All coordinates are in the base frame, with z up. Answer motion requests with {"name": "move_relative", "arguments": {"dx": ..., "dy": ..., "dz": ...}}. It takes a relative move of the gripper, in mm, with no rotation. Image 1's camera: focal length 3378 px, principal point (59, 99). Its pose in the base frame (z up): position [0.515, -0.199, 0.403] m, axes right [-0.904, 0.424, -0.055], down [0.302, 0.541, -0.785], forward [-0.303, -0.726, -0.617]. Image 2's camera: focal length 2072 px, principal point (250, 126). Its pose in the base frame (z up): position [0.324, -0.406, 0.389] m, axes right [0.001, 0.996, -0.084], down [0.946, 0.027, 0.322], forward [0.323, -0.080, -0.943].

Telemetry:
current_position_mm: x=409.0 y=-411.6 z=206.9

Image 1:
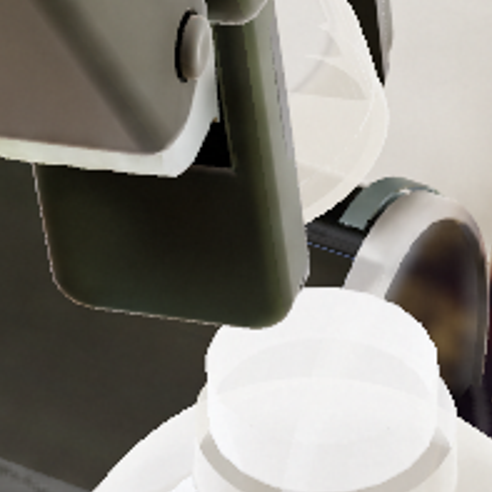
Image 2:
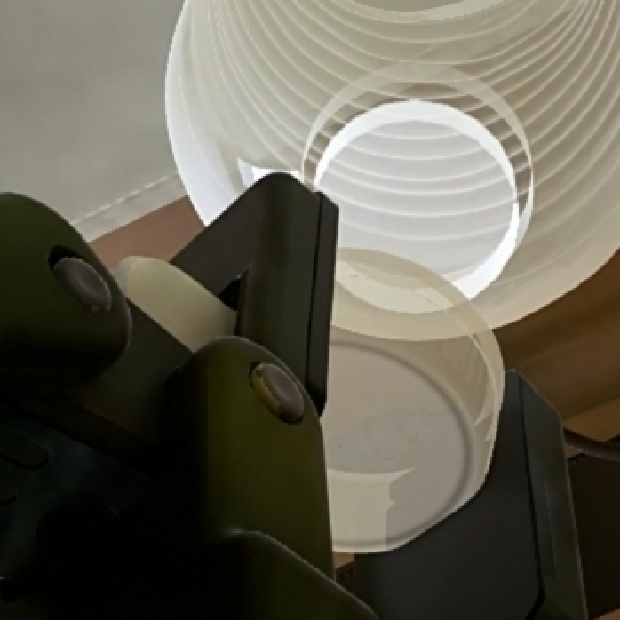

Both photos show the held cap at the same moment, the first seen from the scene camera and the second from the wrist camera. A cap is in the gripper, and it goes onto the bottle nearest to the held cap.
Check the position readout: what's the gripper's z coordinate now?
206.9 mm
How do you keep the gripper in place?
{"name": "move_relative", "arguments": {"dx": 0.0, "dy": 0.0, "dz": 0.0}}
